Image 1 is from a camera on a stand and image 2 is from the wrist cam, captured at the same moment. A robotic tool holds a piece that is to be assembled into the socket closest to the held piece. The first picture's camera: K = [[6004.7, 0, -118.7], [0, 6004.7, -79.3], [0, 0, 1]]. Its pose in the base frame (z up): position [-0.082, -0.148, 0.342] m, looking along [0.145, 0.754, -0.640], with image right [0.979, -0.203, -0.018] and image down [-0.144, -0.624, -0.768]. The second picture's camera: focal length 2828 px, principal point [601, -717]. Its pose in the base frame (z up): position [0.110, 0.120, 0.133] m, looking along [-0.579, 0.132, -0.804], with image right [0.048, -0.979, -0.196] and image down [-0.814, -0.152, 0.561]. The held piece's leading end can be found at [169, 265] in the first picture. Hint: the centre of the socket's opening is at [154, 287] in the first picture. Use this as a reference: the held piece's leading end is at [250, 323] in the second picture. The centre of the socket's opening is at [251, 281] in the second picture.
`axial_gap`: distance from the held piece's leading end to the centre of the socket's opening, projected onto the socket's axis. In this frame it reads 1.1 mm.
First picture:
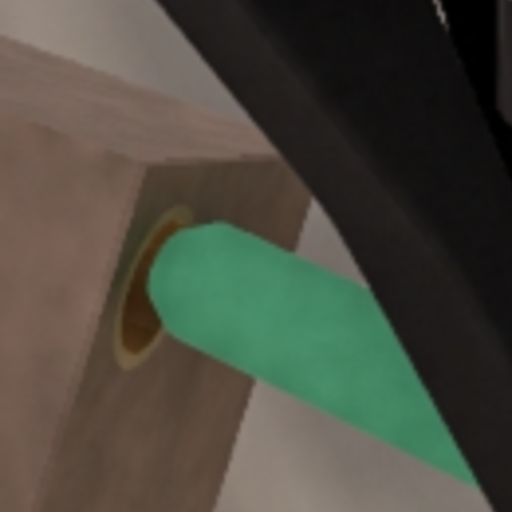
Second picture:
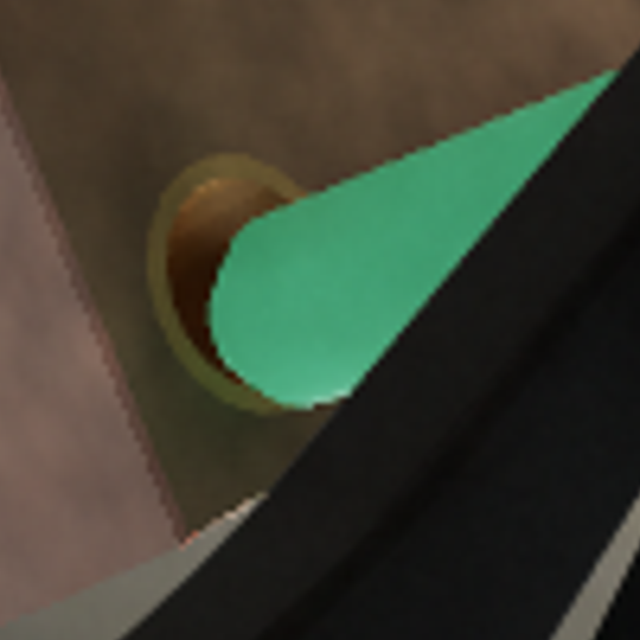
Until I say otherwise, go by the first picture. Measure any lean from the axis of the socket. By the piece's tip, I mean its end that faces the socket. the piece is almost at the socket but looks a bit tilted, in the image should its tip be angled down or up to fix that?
its tip should be angled down.
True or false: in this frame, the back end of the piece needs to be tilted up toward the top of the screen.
True
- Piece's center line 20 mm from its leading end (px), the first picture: [414, 382]
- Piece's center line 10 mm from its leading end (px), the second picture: [407, 265]
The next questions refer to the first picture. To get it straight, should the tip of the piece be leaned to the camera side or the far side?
Lean it 4° to the camera side.
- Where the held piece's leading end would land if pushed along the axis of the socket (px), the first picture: [154, 259]
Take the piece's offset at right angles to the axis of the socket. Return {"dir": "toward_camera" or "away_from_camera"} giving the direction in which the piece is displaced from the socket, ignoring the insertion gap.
{"dir": "toward_camera"}
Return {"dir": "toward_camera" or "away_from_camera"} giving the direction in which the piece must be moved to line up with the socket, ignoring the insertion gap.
{"dir": "away_from_camera"}
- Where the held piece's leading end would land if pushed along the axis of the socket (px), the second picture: [235, 330]
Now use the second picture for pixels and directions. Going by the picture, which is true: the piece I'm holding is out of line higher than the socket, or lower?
lower
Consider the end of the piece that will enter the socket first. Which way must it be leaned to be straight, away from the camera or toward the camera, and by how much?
Away from the camera, 4°
